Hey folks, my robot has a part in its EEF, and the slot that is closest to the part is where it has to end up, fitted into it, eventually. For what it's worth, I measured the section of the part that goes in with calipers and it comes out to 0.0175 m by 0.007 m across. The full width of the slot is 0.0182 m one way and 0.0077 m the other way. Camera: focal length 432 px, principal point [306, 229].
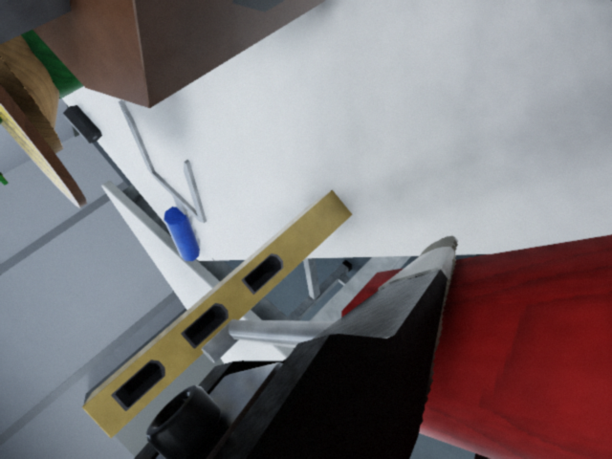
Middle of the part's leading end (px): [223, 338]
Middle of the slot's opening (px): [206, 324]
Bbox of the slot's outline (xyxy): [185, 305, 225, 345]
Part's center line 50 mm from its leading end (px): [269, 346]
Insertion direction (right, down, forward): [-0.34, 0.18, 0.92]
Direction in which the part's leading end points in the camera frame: [-0.43, 0.18, 0.88]
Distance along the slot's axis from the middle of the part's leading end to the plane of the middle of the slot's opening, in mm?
Hard to tell when looking along the axis: probably 16 to 36 mm. A look from the side would settle it.
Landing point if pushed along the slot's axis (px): [215, 336]
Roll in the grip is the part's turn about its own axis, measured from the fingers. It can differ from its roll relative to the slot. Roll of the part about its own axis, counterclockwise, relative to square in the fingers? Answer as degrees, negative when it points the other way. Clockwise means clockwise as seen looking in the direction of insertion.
0
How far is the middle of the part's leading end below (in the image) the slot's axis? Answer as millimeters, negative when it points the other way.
5.2
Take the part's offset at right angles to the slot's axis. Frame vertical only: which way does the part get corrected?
Toward the top
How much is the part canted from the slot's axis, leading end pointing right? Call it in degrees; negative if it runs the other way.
-5
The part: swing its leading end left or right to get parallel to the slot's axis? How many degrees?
Right, 5°
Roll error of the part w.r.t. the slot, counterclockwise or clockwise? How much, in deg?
0°
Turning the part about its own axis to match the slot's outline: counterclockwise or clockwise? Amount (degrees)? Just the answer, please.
0°
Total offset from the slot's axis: 6.4 mm
